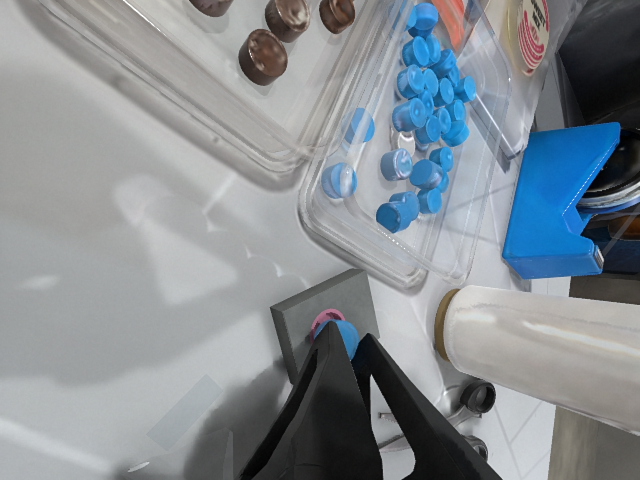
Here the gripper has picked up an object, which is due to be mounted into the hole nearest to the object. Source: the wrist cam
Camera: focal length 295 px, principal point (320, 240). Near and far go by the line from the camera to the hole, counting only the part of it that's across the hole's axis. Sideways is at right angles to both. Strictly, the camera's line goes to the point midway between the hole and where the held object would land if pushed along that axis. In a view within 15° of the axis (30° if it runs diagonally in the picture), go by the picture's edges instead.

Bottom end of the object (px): (331, 338)
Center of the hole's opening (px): (328, 332)
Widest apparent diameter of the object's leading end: 40 px
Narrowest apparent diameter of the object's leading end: 34 px
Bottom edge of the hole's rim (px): (321, 351)
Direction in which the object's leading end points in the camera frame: [-0.39, 0.16, 0.91]
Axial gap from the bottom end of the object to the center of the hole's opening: 3 mm
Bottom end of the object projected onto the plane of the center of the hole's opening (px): (327, 337)
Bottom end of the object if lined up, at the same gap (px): (332, 333)

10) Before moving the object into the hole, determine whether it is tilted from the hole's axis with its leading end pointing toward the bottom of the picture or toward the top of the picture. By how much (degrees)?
Down, 2°

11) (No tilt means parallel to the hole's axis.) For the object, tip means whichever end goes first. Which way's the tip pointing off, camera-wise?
Away from the camera.
